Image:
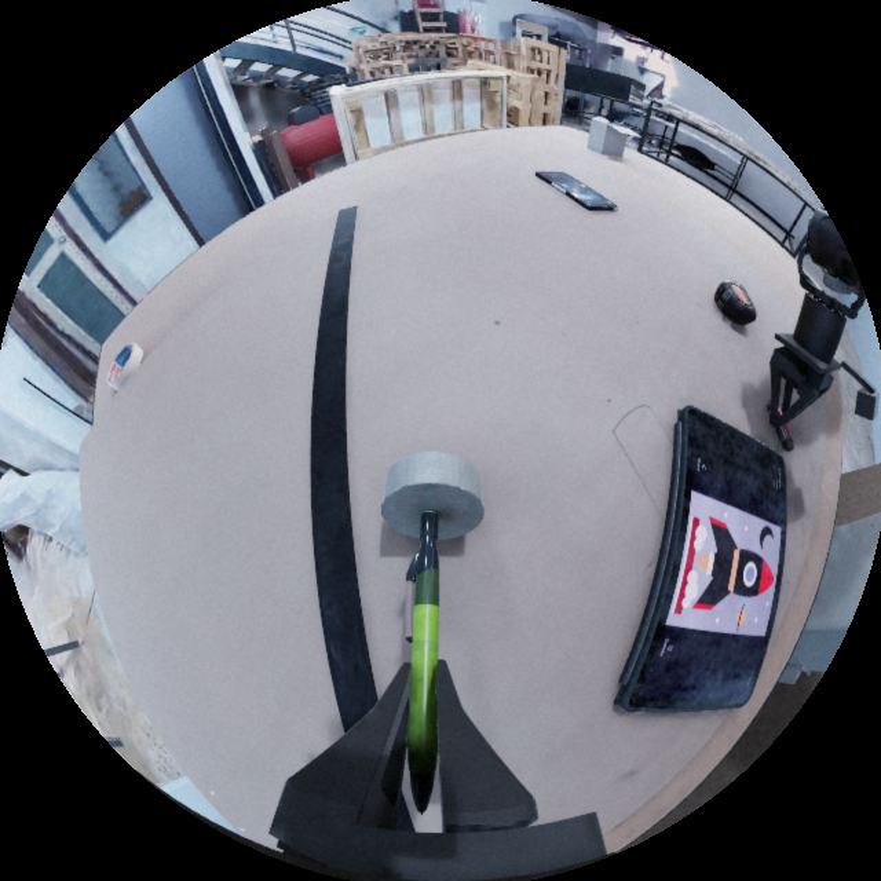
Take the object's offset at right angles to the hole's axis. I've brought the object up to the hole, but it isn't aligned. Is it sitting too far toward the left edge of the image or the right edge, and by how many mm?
The left edge, 1.5 mm
